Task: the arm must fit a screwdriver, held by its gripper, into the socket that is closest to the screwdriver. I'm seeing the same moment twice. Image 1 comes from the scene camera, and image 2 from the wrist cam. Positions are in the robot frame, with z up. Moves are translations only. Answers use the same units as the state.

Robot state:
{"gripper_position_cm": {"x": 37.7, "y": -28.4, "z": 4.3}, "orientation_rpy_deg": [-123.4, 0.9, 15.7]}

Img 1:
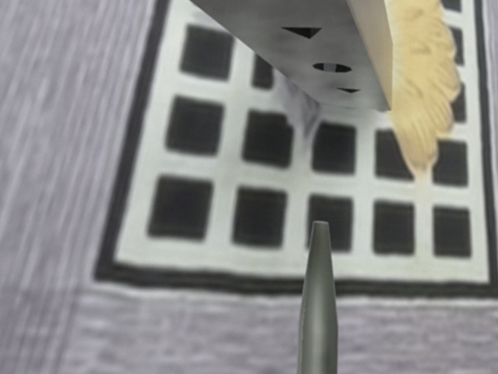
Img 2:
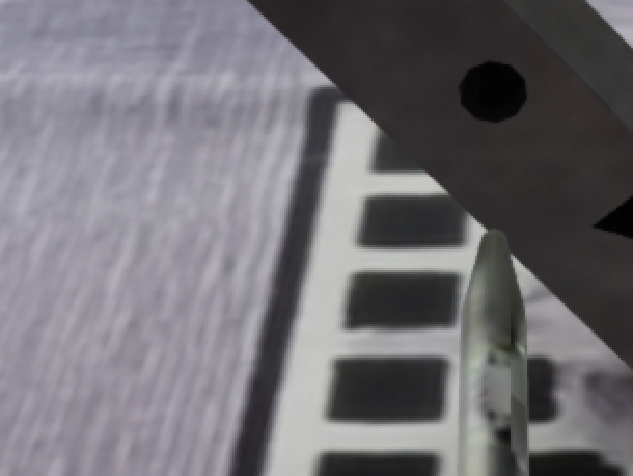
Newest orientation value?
[-123.4, 0.9, 15.7]
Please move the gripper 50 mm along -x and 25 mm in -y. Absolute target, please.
{"x": 32.7, "y": -30.9, "z": 4.3}
